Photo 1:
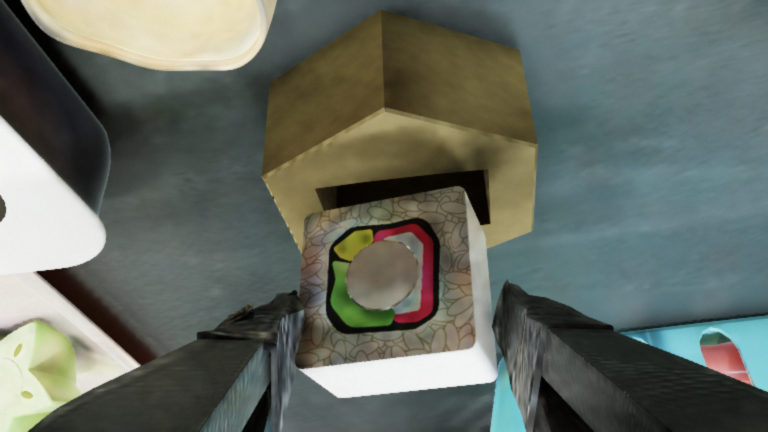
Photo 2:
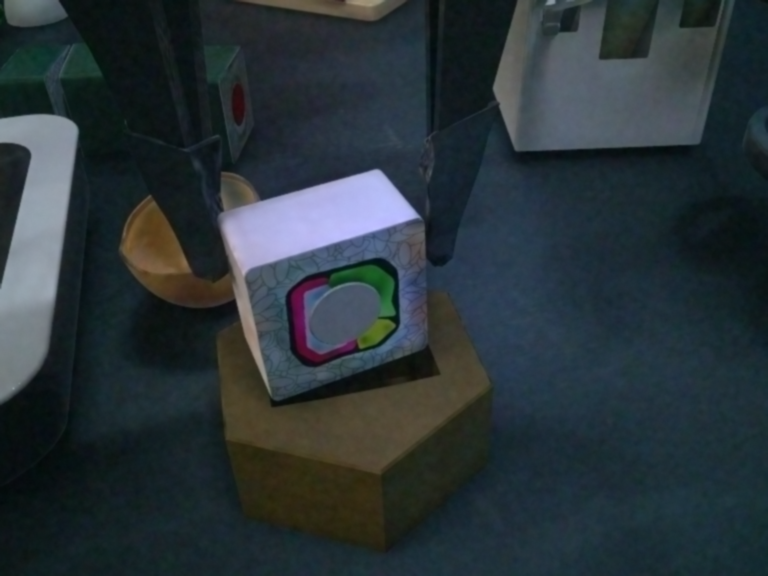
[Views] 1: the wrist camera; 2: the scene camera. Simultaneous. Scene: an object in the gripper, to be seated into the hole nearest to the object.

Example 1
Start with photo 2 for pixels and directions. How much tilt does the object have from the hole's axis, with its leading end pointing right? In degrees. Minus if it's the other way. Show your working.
Leading end at [335, 344]
30 mm back along its center line: [321, 240]
If it were straight, that would be at [325, 237]
The difference has a component of 3.6 px left
At about 4.89 px/mm, that's 3.6 / 4.89 = 0.7 mm
Its back end leans asin(0.7 / 30) = 1° that way, so its leading end points right
So: +1

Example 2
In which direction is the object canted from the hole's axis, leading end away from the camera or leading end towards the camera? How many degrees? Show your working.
Leading end at [335, 344]
30 mm back along its center line: [321, 240]
If it were straight, that would be at [325, 237]
The difference has a component of 2.7 px towards the camera
At about 2.76 px/mm, that's 2.7 / 2.76 = 1.0 mm
Its back end leans asin(1.0 / 30) = 2° that way, so its leading end points away from the camera
So: 2 degrees away

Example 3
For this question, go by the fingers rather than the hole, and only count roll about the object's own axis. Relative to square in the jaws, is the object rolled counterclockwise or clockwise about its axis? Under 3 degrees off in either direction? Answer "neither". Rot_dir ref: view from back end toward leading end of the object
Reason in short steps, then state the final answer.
Across its leading end, its midline runs from [258, 370] to [408, 319]
Square in the fingers, that would run from [256, 350] to [415, 339]
So it's rolled about 21° counterclockwise
So: Counterclockwise

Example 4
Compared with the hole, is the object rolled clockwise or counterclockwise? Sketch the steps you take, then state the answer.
Across its leading end, its midline runs from [258, 370] to [408, 319]
Matched to the hole, that would run from [256, 360] to [413, 328]
So it's rolled about 10° counterclockwise
So: Counterclockwise

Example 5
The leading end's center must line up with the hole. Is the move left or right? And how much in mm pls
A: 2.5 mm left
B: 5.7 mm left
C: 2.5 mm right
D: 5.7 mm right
C

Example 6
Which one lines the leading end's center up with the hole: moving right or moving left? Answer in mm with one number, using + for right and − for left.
+2.5

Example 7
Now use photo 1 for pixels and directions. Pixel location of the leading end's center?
[396, 222]

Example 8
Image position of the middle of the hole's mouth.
[406, 207]

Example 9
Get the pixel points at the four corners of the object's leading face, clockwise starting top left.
[304, 214], [464, 184], [484, 231], [339, 255]

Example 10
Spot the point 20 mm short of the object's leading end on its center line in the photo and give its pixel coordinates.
[397, 302]

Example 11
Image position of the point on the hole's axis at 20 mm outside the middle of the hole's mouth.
[410, 283]

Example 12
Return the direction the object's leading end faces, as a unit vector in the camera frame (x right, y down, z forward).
[0.00, -0.86, 0.52]

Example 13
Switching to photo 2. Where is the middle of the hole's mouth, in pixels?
[347, 356]

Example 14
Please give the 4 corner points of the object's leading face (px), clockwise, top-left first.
[246, 341], [390, 293], [428, 348], [272, 403]

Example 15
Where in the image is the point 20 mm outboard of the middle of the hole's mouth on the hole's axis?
[342, 290]

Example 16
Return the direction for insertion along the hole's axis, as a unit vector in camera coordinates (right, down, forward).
[0.03, 0.78, 0.62]

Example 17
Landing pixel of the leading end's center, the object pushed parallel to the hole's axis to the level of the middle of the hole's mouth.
[337, 357]

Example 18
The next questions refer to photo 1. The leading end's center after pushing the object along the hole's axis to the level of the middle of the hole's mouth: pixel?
[395, 207]

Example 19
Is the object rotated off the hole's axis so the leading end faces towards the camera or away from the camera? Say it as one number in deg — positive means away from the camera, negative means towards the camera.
-2

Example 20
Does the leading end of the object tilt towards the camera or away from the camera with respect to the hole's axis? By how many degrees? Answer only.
2 degrees towards
